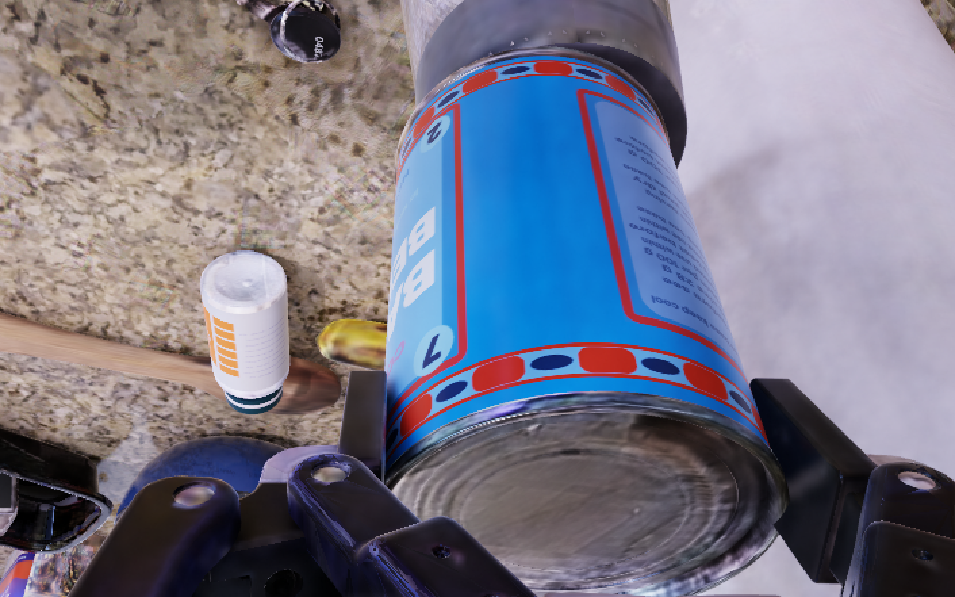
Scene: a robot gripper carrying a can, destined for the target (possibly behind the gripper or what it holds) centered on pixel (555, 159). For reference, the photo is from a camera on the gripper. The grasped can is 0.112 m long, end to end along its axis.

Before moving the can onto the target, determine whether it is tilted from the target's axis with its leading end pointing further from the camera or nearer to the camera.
Further
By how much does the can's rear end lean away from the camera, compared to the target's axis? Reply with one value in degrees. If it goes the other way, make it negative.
-6.2
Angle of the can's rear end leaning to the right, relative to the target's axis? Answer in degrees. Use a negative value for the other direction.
0.0
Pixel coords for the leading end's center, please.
(529, 173)
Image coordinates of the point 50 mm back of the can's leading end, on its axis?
(545, 299)
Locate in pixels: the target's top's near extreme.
(541, 46)
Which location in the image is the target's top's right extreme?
(689, 134)
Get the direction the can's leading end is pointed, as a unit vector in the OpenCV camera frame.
[0.02, -0.73, 0.68]
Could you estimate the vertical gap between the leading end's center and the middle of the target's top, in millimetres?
5.0 mm
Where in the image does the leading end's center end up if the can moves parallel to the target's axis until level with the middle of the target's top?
(528, 161)
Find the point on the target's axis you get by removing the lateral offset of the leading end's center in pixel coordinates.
(557, 171)
